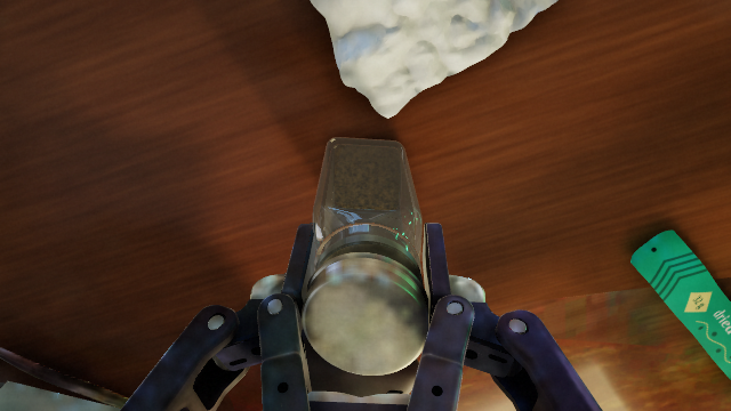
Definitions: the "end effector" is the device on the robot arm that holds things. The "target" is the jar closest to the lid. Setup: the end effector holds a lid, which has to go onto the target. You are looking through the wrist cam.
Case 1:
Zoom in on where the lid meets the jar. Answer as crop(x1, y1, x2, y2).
crop(270, 220, 450, 400)
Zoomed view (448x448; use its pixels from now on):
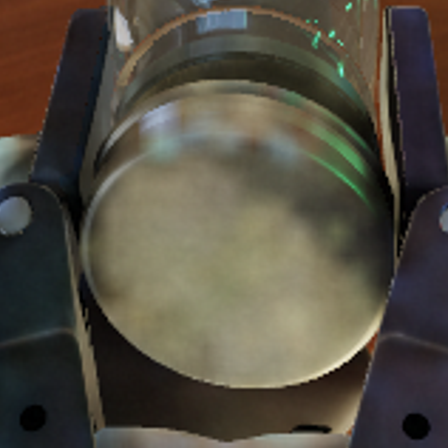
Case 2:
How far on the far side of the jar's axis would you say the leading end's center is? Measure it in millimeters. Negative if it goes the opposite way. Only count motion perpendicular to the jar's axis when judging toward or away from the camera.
4.5
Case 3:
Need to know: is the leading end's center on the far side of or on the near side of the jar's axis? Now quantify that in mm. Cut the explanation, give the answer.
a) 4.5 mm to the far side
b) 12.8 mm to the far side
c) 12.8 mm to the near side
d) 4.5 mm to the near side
a
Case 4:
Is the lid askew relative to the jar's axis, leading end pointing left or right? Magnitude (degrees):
5° right
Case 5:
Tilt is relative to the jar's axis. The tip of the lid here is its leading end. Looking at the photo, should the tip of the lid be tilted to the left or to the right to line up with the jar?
To the left.
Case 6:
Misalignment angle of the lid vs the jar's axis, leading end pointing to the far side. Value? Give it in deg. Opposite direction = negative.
1
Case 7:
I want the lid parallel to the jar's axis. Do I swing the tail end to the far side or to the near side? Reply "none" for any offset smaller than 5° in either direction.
none
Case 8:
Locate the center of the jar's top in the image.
x=244, y=177
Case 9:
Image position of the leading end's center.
x=243, y=213
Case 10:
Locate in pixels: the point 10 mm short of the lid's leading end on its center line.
x=240, y=260
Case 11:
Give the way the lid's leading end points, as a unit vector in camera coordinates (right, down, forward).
[0.05, -0.43, 0.90]
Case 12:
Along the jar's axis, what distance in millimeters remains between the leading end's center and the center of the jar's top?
2.6 mm
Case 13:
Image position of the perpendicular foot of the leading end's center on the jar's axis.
x=245, y=189
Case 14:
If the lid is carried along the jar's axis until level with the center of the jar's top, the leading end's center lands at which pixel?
x=243, y=202
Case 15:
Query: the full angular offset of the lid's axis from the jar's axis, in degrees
5
